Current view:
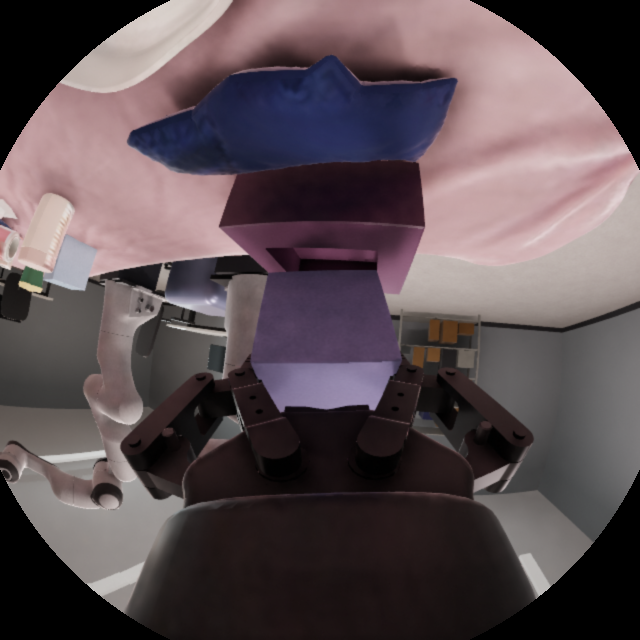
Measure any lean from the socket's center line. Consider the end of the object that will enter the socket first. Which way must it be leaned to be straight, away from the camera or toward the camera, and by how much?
Toward the camera, 35°

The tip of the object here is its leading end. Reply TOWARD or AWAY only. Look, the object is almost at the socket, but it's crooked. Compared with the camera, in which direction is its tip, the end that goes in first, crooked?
AWAY

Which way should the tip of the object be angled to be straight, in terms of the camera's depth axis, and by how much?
Toward the camera, 35°

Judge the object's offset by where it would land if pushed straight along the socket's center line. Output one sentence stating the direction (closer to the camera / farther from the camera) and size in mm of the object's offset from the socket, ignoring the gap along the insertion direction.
The object is 4.7 mm farther from the camera.

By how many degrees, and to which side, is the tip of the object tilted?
6° to the left

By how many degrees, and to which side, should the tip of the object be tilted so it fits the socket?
6° to the right

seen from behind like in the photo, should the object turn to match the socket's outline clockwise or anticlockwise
anticlockwise
